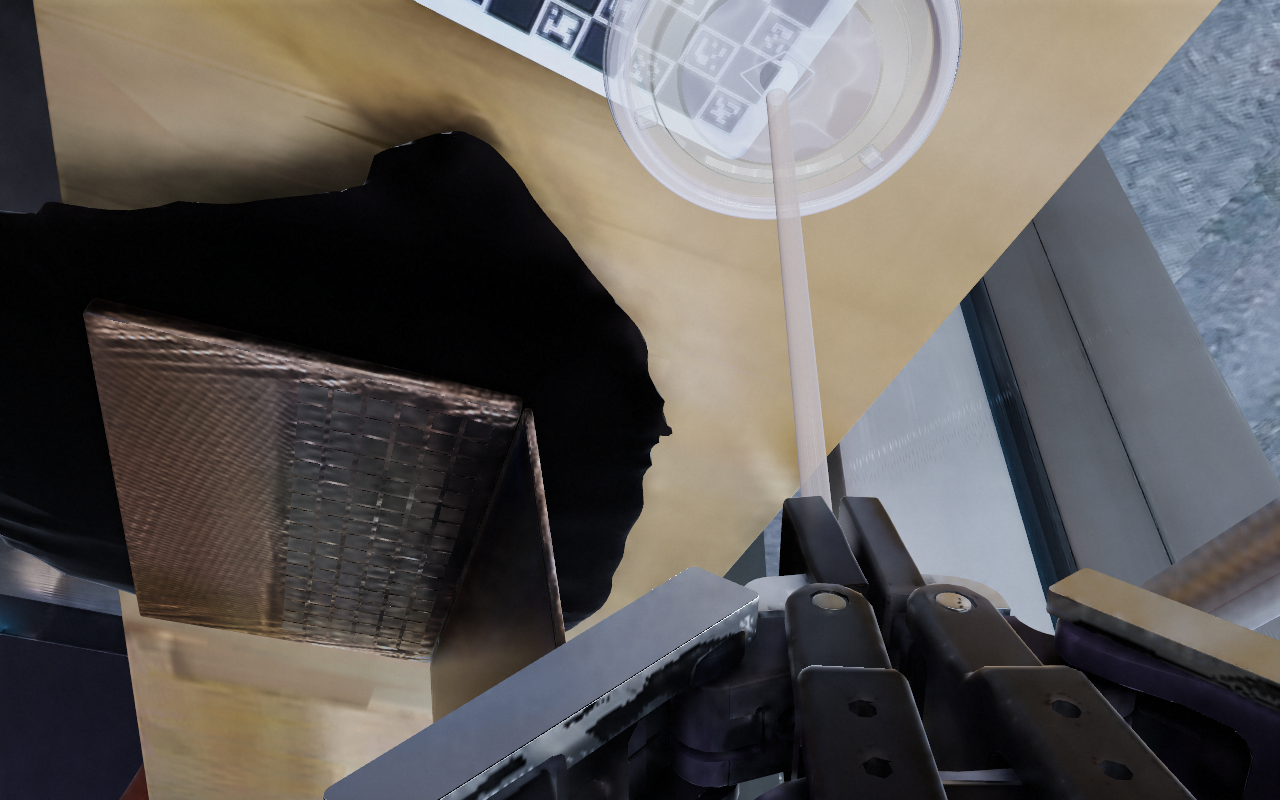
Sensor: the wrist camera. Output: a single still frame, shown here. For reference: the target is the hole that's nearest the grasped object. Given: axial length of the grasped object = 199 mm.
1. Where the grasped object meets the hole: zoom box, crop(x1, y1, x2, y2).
crop(680, 0, 870, 190)
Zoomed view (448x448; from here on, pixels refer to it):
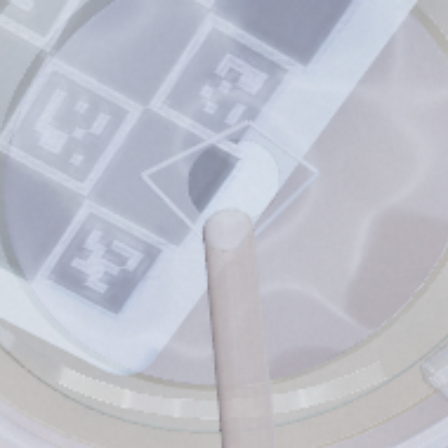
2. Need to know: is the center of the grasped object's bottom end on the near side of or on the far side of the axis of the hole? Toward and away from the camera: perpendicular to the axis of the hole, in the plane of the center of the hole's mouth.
Near side
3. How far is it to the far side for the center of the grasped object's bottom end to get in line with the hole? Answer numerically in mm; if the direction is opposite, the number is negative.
2.9
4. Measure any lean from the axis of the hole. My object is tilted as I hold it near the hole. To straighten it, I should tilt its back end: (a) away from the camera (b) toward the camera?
b
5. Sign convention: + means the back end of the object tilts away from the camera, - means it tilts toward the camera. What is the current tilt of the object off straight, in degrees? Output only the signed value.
+8
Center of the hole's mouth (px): (224, 193)
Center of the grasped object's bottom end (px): (227, 229)
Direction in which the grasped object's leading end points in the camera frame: [0.02, -0.84, 0.55]
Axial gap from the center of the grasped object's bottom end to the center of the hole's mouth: 13.4 mm
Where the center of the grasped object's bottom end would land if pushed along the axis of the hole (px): (220, 171)
